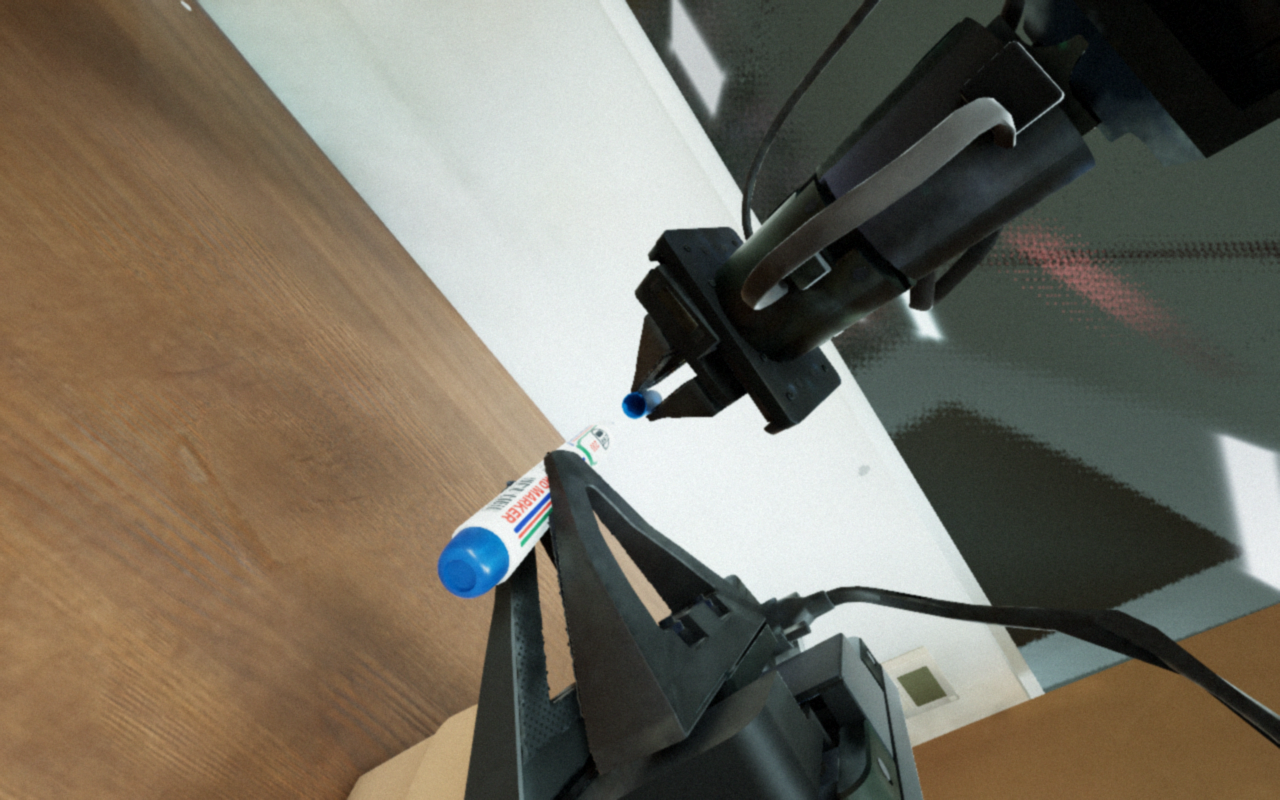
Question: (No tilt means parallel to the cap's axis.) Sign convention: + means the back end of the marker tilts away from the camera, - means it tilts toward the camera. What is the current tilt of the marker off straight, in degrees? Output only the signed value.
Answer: -5
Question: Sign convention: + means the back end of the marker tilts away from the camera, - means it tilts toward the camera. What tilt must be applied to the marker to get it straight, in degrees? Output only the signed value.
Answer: +5
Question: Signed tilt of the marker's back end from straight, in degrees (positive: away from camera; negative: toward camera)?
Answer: -5°
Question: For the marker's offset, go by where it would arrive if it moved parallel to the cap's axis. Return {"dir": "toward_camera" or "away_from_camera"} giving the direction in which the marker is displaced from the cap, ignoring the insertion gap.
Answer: {"dir": "away_from_camera"}
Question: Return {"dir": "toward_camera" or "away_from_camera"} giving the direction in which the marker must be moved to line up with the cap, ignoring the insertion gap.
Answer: {"dir": "toward_camera"}
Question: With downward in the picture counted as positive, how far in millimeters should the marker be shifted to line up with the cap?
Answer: -5.9 mm
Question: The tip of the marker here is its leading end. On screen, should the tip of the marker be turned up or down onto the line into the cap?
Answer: down
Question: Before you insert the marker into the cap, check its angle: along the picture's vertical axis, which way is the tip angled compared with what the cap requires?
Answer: Up
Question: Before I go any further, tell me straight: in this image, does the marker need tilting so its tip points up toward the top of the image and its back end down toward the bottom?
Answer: No
